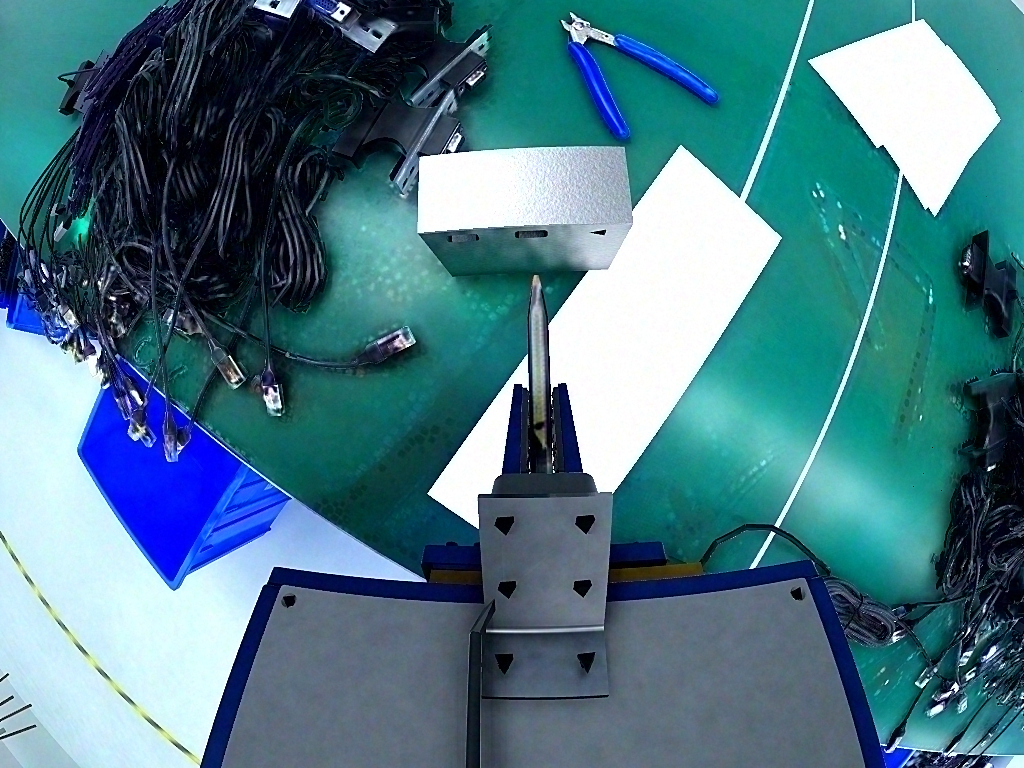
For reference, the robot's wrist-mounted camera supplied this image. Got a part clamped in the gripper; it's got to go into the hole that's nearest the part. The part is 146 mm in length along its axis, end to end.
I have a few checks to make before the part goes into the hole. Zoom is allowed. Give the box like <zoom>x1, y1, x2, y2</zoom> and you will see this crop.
<zoom>440, 210, 610, 380</zoom>
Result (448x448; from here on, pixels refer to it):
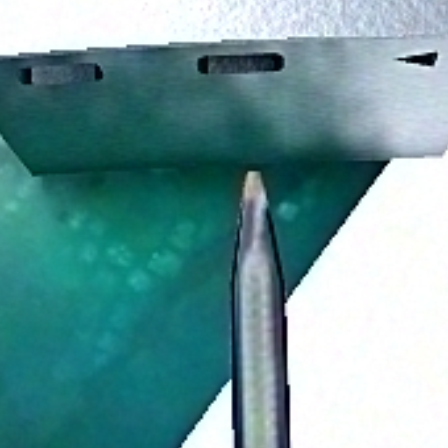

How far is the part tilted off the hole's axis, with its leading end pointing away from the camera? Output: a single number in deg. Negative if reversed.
0

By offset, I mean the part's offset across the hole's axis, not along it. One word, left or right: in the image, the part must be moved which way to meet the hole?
left

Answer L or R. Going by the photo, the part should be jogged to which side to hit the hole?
L

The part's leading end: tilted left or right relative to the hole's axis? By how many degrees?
0°

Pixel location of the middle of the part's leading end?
(253, 172)

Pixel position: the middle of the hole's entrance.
(240, 64)

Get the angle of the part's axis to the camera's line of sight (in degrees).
76°

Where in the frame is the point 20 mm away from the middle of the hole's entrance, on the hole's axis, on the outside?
(245, 169)

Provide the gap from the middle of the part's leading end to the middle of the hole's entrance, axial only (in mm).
20.7 mm

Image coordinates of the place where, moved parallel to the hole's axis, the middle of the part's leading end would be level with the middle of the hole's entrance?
(248, 62)

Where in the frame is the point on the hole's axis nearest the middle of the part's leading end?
(245, 173)
